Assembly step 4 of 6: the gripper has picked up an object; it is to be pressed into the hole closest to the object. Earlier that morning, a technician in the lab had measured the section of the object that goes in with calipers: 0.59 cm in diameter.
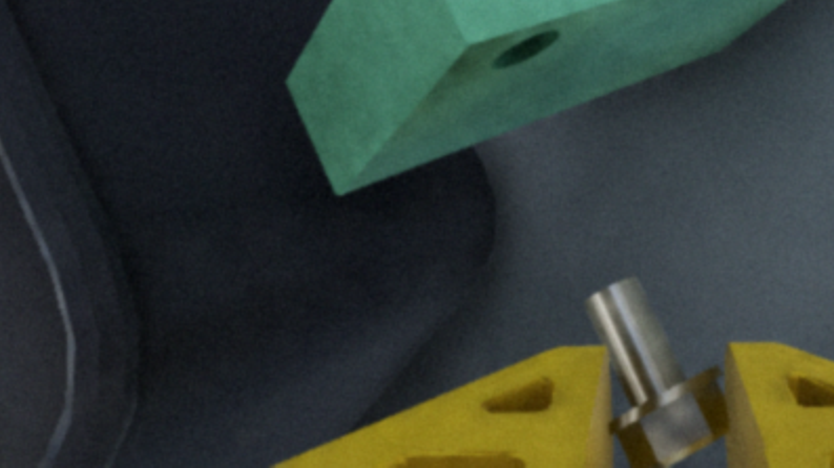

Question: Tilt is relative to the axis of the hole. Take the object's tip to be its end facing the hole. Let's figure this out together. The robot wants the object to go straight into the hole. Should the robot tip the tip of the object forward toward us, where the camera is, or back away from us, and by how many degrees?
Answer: Forward toward us, 7.7 degrees.
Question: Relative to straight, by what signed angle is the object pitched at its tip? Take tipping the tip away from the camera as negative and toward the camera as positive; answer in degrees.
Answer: -7.7°
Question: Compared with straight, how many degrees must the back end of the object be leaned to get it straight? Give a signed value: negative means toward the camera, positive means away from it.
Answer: +7.7°
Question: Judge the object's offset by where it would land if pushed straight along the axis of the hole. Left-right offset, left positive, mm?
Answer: 3.5 mm
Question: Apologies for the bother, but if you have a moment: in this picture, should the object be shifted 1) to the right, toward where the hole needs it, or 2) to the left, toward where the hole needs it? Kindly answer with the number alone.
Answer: 1
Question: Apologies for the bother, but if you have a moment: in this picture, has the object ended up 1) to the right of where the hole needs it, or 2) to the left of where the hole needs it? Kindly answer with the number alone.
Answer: 2
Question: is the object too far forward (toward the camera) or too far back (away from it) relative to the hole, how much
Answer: too far back, 3.0 mm
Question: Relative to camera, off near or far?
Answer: Far
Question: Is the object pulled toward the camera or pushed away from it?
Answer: pushed
